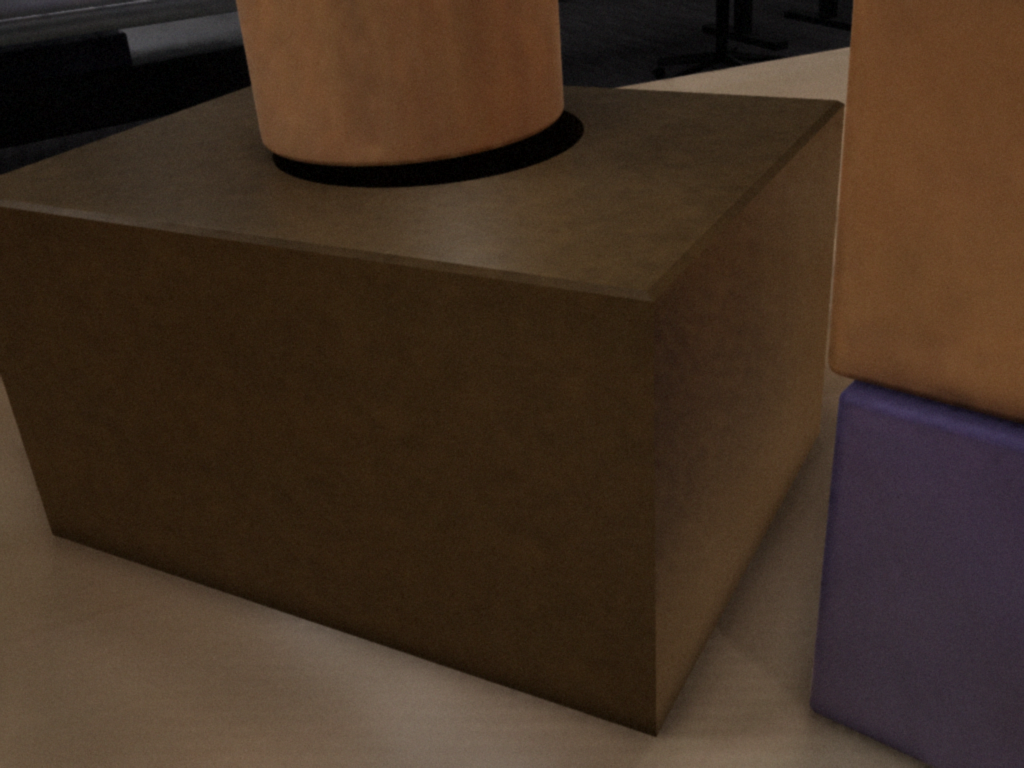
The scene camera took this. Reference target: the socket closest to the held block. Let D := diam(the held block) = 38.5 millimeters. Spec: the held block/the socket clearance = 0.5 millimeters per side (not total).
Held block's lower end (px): [414, 122]
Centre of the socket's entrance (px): [429, 137]
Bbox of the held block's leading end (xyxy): [262, 86, 564, 168]
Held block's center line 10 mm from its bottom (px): [404, 41]
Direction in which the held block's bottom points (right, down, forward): [0.08, 0.88, 0.47]
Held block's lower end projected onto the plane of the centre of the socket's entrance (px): [415, 134]
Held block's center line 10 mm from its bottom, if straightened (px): [405, 41]

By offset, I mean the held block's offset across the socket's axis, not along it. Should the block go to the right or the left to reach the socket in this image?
The right

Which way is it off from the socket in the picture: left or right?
Left

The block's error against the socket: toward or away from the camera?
Away

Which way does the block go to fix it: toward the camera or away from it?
Toward the camera, 2.0 mm.

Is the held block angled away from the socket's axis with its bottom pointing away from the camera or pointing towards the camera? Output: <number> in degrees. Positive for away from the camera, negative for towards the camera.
0

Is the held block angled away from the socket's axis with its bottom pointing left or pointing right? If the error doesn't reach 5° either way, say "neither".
neither

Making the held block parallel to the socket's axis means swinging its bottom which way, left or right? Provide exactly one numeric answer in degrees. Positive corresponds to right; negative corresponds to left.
-1
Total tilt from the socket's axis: 1°
